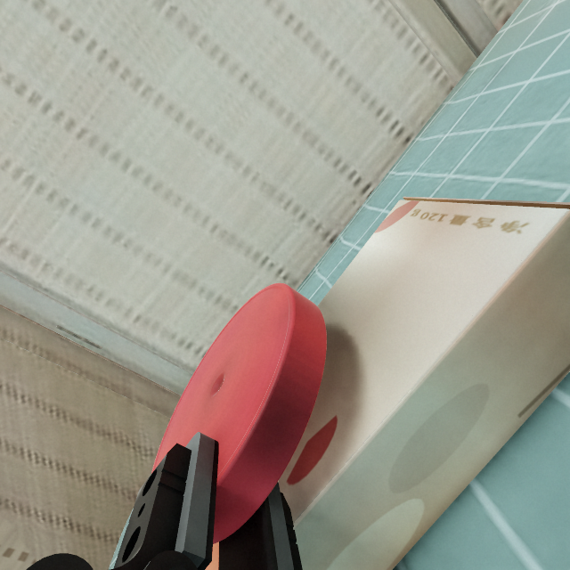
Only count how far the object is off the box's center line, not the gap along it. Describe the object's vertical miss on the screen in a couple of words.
Too far down
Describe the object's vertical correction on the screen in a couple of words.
Move it up
